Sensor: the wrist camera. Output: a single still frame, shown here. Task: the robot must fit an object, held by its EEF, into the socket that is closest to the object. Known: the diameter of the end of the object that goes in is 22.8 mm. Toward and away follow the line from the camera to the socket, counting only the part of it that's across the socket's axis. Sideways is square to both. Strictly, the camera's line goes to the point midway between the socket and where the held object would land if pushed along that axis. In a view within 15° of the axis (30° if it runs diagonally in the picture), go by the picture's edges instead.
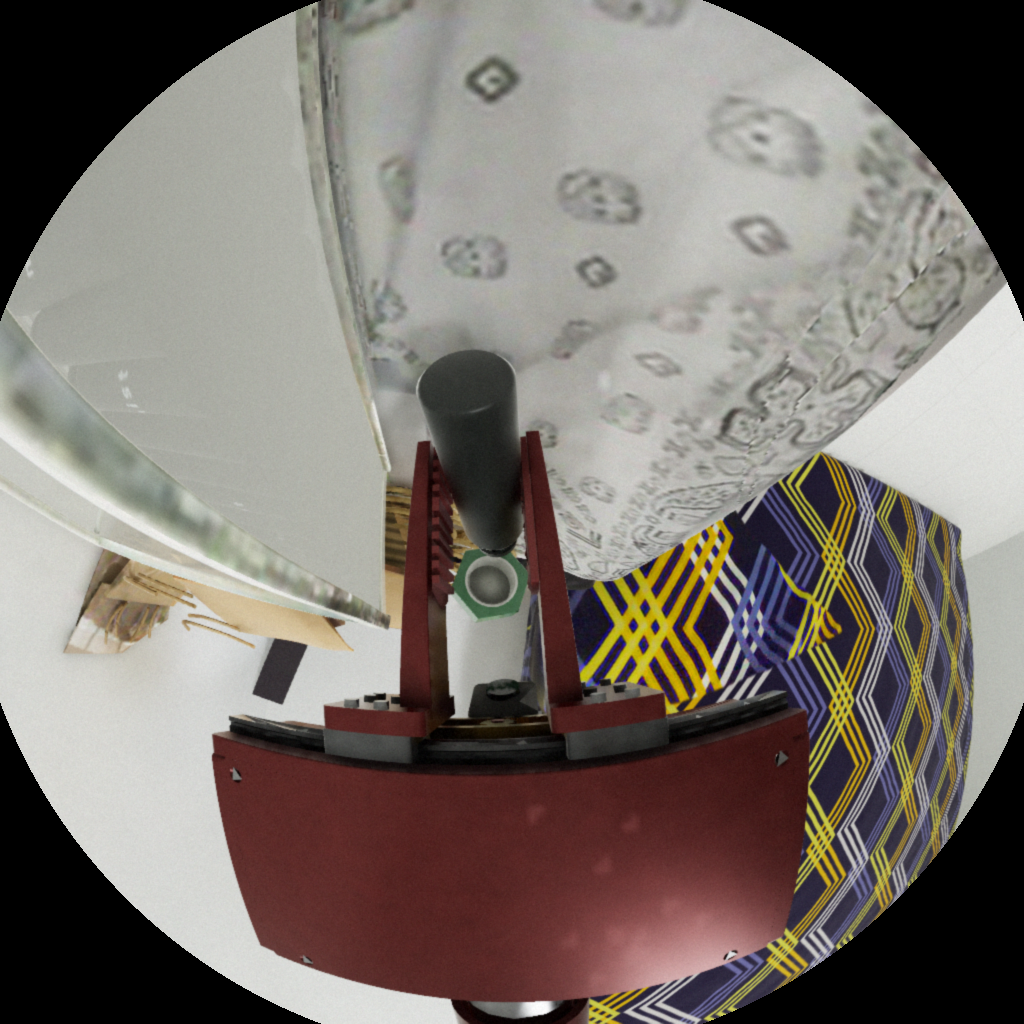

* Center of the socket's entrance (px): (491, 580)

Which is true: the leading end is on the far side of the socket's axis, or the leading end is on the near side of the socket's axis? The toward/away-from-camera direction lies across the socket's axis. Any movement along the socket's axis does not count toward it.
Far side

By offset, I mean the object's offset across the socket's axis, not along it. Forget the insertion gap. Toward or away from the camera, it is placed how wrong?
Too far away from the camera
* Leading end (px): (497, 539)
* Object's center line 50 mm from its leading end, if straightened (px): (520, 486)

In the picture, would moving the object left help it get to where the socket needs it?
No

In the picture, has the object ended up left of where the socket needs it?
Yes
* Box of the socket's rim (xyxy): [467, 557, 515, 604]
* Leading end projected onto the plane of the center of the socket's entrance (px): (487, 561)

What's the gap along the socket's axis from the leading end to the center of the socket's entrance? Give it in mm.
Can't tell exactly when looking along the axis: about 27 to 47 mm. A side view would settle it.

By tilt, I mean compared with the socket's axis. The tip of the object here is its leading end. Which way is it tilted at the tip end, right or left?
right

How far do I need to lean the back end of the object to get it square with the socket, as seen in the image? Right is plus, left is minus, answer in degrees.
15°
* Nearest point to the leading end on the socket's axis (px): (502, 563)
